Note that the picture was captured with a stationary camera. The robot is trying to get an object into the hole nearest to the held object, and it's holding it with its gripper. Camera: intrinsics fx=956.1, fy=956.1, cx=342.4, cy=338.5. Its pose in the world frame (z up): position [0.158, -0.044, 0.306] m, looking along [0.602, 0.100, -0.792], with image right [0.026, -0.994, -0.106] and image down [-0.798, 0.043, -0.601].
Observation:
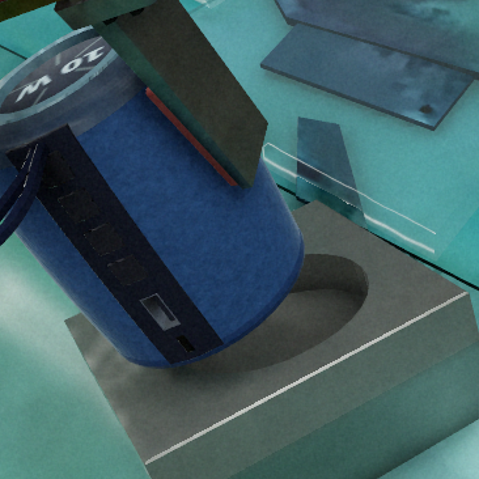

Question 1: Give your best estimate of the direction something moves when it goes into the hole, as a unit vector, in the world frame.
[-0.33, -0.19, -0.93]

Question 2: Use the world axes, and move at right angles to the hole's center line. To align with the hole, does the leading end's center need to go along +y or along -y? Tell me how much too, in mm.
12 mm -y

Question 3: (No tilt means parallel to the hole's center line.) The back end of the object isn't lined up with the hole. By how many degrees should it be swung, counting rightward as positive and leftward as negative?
+10.6°

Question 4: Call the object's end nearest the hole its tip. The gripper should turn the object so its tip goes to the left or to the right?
So the tip goes to the left.

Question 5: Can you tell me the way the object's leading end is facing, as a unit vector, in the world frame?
[-0.17, -0.32, -0.93]

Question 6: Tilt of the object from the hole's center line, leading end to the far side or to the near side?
Far side

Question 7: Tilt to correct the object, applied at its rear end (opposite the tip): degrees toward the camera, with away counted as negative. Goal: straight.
-5.8°

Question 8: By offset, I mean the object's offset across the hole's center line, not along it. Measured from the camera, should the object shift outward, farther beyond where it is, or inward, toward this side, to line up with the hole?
Outward

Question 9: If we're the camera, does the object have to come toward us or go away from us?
away from us

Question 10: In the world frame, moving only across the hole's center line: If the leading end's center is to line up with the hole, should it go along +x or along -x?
+x
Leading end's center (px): [209, 289]
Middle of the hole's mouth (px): [267, 309]
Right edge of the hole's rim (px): [365, 270]
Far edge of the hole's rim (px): [249, 267]
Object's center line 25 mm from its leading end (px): [171, 235]
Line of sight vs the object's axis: 59.5 degrees
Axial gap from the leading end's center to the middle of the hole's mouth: 20 mm
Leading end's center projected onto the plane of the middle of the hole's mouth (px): [229, 336]
